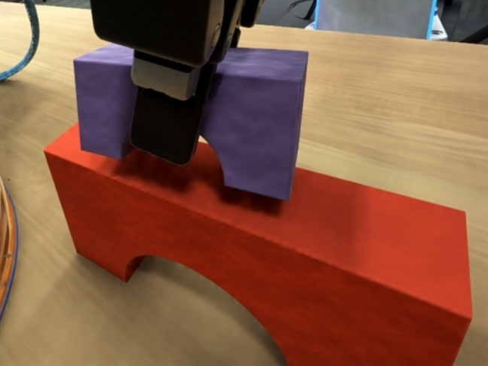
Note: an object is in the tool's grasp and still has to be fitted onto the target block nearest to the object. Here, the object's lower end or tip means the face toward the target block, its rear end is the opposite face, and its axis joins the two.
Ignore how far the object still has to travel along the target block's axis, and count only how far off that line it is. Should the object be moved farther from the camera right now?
No

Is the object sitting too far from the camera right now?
Yes

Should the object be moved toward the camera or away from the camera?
toward the camera

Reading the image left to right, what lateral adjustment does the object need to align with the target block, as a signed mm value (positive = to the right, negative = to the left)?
+5.1 mm

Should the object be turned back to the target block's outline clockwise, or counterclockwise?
clockwise

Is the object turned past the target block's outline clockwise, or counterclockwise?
counterclockwise

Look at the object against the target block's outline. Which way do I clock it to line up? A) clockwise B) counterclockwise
A

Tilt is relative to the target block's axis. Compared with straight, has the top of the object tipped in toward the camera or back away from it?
It has tipped 10 degrees back away from the camera.

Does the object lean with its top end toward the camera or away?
away

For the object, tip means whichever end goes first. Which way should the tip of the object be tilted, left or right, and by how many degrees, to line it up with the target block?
Right, 6 degrees

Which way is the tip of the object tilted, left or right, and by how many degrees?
Left, 6 degrees
